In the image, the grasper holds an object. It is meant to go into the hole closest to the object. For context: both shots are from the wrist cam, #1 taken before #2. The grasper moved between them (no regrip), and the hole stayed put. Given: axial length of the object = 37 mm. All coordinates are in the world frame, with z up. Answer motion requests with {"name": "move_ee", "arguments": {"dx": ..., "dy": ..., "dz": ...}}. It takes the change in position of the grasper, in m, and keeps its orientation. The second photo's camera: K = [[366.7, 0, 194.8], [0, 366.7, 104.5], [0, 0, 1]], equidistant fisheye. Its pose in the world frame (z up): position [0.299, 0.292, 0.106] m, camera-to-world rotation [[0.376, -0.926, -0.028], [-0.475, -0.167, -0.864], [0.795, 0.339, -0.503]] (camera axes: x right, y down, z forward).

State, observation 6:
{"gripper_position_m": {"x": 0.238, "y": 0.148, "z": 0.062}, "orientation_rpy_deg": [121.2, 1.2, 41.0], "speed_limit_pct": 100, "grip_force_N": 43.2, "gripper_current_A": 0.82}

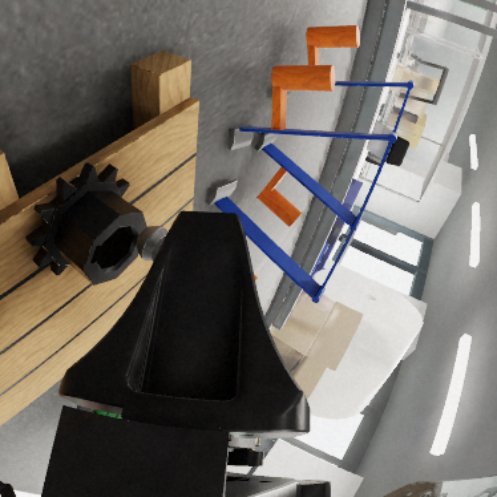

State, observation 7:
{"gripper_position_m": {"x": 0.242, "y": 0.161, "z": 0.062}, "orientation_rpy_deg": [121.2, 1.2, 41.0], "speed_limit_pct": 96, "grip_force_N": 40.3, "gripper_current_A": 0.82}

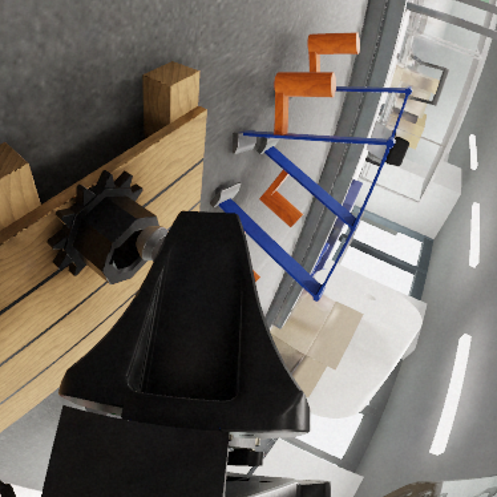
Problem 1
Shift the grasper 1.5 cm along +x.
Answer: {"name": "move_ee", "arguments": {"dx": 0.015, "dy": 0.000, "dz": 0.000}}
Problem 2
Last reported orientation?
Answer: [121.2, 1.2, 41.0]
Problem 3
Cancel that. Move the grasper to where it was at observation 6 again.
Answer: {"name": "move_ee", "arguments": {"dx": -0.004, "dy": -0.013, "dz": 0.000}}
